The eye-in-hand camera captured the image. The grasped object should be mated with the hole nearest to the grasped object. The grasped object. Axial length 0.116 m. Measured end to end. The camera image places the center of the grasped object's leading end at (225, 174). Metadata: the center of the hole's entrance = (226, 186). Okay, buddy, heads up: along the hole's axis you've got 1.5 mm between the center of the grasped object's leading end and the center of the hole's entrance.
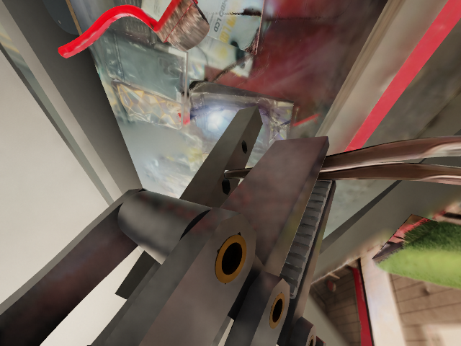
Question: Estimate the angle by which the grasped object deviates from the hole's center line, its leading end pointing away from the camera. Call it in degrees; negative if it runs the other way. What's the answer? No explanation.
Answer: 5
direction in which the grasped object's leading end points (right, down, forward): [-0.83, 0.05, 0.55]
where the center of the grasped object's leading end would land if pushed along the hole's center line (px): (223, 174)
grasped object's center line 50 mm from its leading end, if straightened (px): (317, 168)
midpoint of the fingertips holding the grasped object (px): (303, 167)
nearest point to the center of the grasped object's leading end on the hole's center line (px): (228, 186)
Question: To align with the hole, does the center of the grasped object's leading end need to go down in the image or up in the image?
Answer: down
